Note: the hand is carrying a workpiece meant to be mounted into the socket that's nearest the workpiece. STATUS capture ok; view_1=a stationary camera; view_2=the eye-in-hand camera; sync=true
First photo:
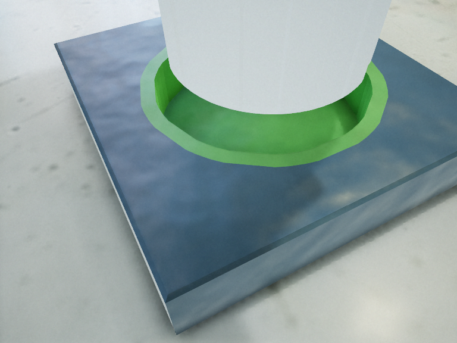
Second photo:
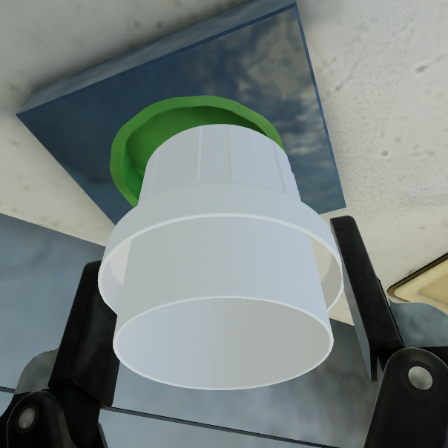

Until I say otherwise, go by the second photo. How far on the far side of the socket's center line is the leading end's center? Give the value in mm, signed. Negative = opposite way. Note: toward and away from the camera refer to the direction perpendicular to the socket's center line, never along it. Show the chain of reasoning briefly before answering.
The second photo: leading end at (218, 182), socket at (198, 171)
The first photo: leading end at (267, 53), socket at (261, 77)
Let g be the gap along the axis, d the offset away from the second photo's camera, and s the offset to the right in the second photo
s ≈ 7.7 mm
In the second photo it looks 4.1 mm out along the axis: 0.67 g + 0.74 d - 0.03 s = 4.1
In the first photo it looks 1.3 mm across the axis (right is positive): 0.98 d - 0.21 s = 1.3
Solving: g = 3.2 mm, d = 3.0 mm
Final answer: 3.0
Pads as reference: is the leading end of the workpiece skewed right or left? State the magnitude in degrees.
0 degrees
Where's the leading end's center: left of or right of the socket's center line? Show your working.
Leading end at (218, 182), socket at (198, 171)
Gap along the axis ≈ 3.1 mm
Pushed straight in, it lands at (218, 176)
Its miss has a component of 19.3 px right
Scale that way ≈ 2.5 px/mm
Offset = 19.3 / 2.5 = 7.7 mm
Final answer: right
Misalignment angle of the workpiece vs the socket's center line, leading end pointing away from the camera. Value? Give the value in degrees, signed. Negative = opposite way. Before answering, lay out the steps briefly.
If it were straight, the workpiece would be seen about 44° from end-on
It's seen about 44° from end-on
Its tail end leans 44 - 44 = 0°
Final answer: 0
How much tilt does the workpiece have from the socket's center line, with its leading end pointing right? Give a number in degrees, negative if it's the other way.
1
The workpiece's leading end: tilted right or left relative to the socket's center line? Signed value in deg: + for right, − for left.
1
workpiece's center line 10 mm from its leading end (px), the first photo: (269, 20)
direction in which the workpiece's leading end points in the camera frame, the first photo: [0.01, 0.66, 0.75]
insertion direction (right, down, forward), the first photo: [0.02, 0.67, 0.74]
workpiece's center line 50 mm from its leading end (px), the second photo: (221, 300)
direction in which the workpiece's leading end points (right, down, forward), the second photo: [-0.01, -0.66, 0.75]
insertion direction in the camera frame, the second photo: [-0.02, -0.66, 0.75]
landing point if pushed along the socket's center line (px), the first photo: (266, 62)
